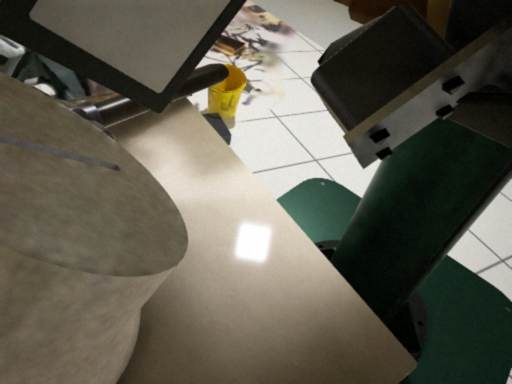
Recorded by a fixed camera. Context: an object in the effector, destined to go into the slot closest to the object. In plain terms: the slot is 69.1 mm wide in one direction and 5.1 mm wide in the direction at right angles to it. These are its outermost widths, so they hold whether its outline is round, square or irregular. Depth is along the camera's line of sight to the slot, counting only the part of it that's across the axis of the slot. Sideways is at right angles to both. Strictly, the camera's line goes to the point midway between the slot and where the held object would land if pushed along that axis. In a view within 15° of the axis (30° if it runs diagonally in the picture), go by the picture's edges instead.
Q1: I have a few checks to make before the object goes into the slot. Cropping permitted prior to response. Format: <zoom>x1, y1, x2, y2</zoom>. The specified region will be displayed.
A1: <zoom>0, 0, 250, 250</zoom>
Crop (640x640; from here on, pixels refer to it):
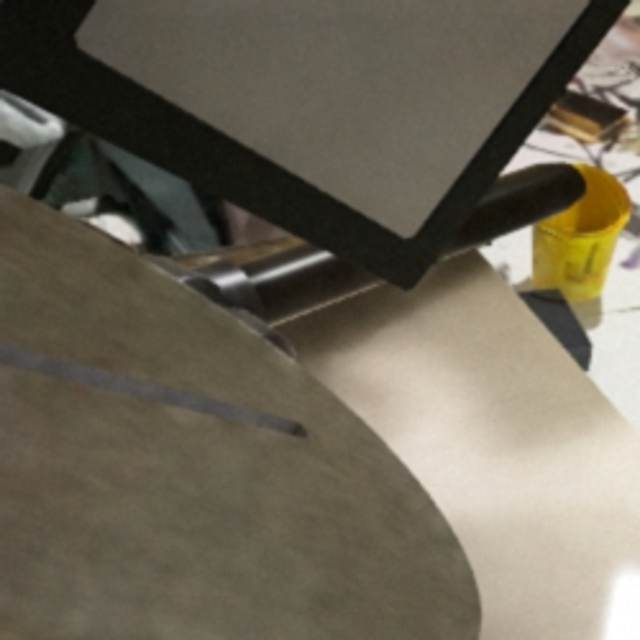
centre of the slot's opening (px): (132, 386)
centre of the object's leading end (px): (239, 205)
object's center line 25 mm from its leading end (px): (359, 37)
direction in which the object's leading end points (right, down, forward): [-0.64, 0.75, 0.16]
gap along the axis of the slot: 31.8 mm
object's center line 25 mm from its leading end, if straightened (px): (360, 37)
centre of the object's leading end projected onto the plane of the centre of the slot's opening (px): (97, 404)

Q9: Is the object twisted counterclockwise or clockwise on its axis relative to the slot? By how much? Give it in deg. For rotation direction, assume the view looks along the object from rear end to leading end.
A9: counterclockwise, 1°

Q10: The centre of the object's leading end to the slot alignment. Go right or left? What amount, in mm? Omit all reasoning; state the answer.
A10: right, 2.2 mm

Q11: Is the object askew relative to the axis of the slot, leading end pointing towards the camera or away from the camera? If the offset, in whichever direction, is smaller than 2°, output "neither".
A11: neither

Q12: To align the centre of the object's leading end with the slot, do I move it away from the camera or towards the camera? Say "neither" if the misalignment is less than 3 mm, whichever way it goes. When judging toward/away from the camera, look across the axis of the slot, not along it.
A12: away

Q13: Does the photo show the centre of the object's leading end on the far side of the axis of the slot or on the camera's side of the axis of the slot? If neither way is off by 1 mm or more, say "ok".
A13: camera's side
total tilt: 0°
